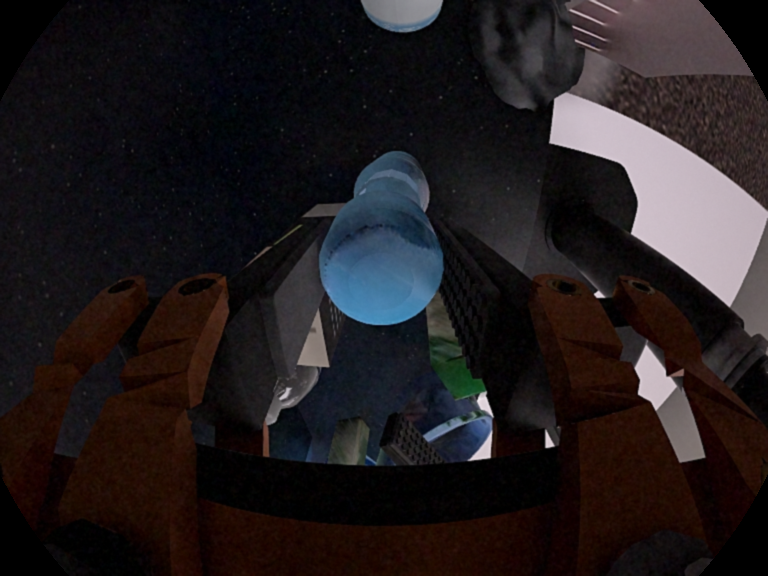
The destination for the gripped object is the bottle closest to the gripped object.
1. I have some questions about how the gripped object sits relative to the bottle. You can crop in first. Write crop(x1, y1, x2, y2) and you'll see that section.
crop(300, 160, 460, 320)
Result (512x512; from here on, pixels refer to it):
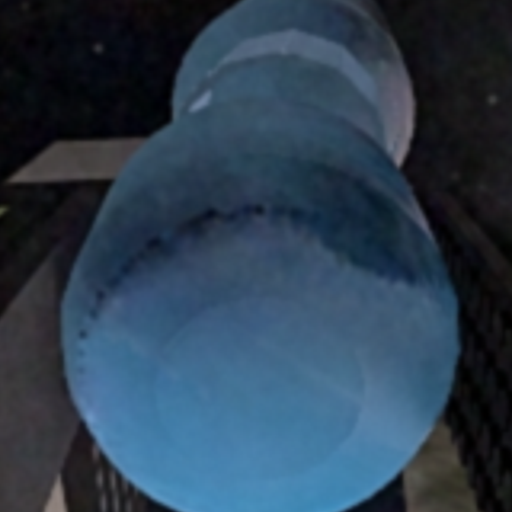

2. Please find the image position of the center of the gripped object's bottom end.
(260, 258)

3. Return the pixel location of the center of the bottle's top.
(278, 161)

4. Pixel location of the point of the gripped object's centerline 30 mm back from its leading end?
(259, 380)

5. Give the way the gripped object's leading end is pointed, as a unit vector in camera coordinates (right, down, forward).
[0.00, -0.50, 0.86]

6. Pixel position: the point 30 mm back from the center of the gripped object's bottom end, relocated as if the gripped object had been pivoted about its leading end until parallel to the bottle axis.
(231, 374)

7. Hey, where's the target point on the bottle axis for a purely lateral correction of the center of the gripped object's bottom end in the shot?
(259, 227)

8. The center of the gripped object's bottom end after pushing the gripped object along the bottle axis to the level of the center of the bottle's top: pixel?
(279, 186)

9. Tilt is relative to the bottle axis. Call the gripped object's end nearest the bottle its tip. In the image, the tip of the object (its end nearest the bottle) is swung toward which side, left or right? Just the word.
left

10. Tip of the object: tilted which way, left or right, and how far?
5° to the left

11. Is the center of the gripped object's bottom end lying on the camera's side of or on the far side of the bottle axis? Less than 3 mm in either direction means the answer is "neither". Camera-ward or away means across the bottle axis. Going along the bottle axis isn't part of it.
Far side

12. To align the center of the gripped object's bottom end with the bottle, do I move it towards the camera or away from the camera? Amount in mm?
Towards, 3.7 mm

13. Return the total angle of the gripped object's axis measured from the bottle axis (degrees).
5 degrees
